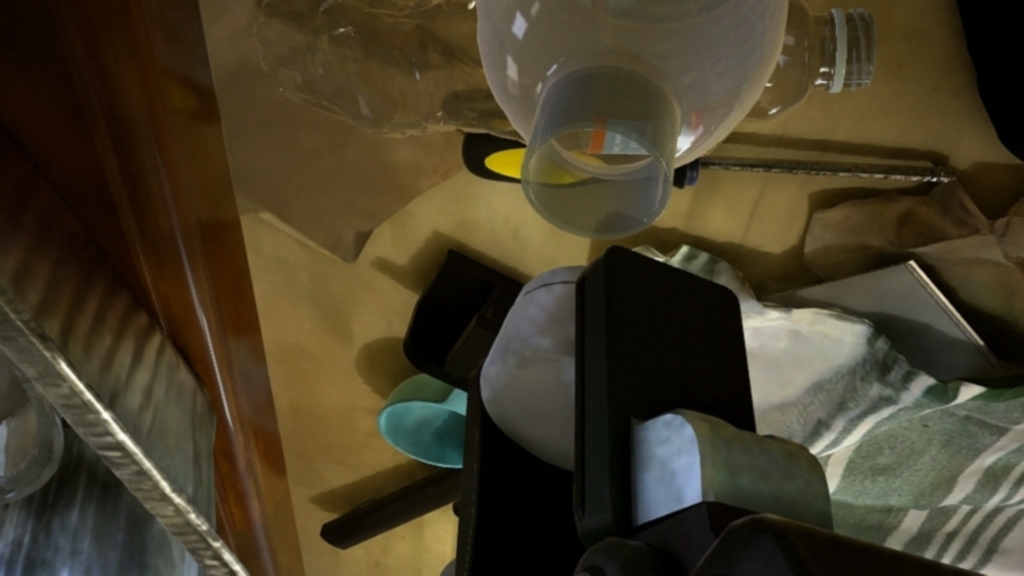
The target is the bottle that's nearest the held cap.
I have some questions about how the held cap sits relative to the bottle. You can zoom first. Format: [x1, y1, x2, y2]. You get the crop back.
[390, 30, 870, 510]
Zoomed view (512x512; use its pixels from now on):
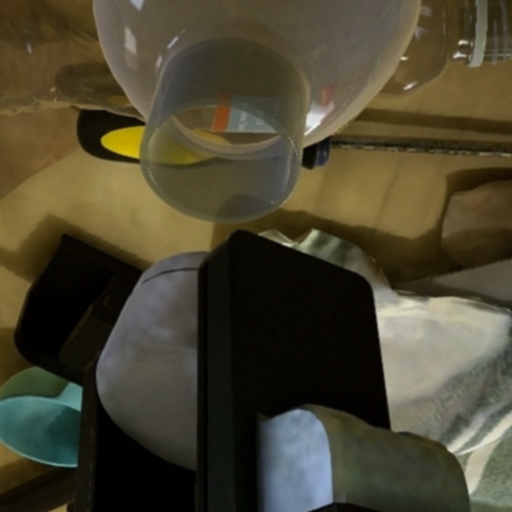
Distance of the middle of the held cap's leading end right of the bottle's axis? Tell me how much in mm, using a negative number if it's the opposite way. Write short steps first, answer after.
Leading end at (224, 325), bottle at (217, 165)
Gap along the axis ≈ 33.4 mm
Pushed straight on, it lands at (252, 162)
Its miss has a component of 33.9 px right
Scale that way ≈ 6.41 px/mm
Offset = 33.9 / 6.41 = 5.3 mm
Answer: 5.3
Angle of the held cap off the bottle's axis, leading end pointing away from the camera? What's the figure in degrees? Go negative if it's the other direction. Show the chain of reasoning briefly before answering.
Leading end at (224, 325)
10 mm back along its center line: (202, 380)
If it were straight, that would be at (214, 386)
The difference has a component of 2.2 px toward the camera
At about 4.67 px/mm, that's 2.2 / 4.67 = 0.5 mm
Its rear end leans asin(0.5 / 10) = 3° that way, so its leading end points away from the camera
Answer: 3
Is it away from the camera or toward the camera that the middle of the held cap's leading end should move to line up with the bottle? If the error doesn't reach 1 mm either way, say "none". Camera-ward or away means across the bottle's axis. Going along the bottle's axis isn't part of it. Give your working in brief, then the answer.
Leading end at (224, 325), bottle at (217, 165)
Gap along the axis ≈ 33.4 mm
Pushed straight on, it lands at (252, 162)
Its miss has a component of 9.3 px toward the camera
Scale that way ≈ 4.84 px/mm
Offset = 9.3 / 4.84 = 1.9 mm
Answer: away
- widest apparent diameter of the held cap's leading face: 197 px
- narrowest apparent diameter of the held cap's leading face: 133 px
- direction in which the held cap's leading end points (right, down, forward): [0.35, -0.66, 0.67]
